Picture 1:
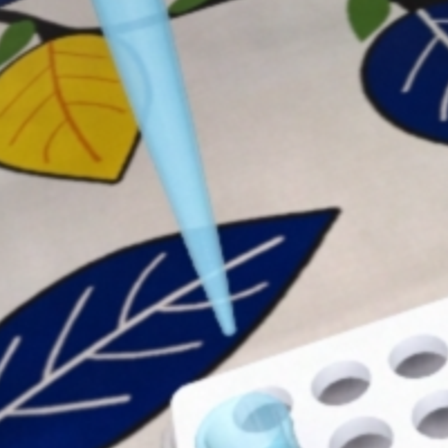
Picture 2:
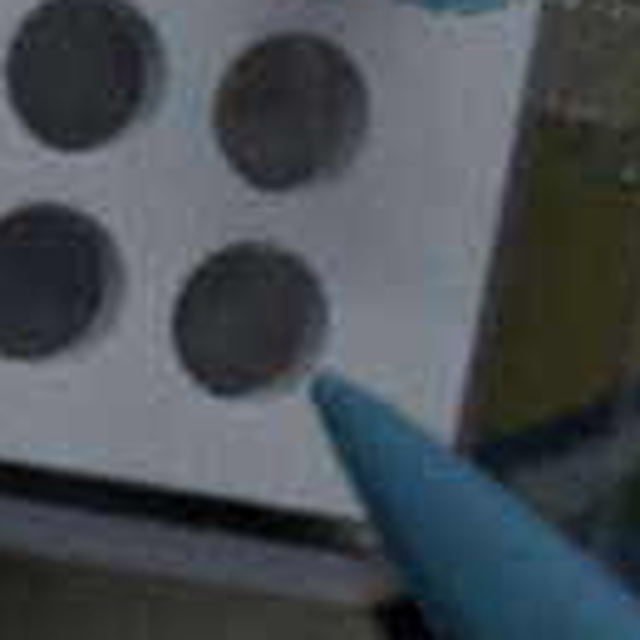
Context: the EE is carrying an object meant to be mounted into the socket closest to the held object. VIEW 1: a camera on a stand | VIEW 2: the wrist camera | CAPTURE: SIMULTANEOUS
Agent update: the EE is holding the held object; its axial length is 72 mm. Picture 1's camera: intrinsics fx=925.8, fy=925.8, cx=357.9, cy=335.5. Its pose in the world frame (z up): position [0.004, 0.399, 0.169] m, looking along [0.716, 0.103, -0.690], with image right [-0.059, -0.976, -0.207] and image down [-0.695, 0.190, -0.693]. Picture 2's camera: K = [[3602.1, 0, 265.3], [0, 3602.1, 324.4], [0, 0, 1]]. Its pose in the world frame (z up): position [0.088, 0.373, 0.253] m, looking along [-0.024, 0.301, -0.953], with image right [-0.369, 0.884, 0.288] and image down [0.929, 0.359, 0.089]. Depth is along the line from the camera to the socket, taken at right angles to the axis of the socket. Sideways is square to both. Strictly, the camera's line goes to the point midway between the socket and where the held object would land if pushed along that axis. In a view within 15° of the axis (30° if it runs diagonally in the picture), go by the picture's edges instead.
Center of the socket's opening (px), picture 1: (262, 407)
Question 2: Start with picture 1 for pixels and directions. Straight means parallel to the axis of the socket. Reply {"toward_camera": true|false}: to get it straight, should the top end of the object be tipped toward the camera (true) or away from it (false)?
{"toward_camera": true}
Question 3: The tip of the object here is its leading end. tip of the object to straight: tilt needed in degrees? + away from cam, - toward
+7.5°
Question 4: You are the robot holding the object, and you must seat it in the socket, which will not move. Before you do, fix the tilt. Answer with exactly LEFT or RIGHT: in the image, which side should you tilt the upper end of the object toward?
LEFT
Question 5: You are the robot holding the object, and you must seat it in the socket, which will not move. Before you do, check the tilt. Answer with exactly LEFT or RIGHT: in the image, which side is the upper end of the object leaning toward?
RIGHT
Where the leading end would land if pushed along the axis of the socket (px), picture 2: (246, 358)
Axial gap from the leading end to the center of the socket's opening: 12.6 mm
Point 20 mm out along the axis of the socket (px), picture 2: (380, 367)
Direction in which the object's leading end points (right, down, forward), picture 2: [-0.18, -0.21, 0.96]
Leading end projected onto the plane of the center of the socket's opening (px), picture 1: (259, 399)
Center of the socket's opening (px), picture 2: (250, 326)
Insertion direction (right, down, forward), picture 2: [-0.29, -0.09, 0.95]
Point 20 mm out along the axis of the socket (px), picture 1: (212, 294)
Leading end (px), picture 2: (324, 385)
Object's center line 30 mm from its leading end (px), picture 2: (482, 567)
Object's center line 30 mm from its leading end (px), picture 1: (157, 94)
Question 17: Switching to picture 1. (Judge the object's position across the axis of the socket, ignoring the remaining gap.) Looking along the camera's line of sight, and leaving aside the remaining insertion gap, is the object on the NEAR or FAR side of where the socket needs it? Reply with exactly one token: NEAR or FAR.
FAR
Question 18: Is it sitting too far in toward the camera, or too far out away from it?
Too far out away from it
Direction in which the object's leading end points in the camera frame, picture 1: [0.17, 0.80, 0.58]
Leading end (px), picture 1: (229, 331)
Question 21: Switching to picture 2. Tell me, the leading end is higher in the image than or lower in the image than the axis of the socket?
Lower
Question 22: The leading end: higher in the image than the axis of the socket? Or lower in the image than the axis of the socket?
Lower
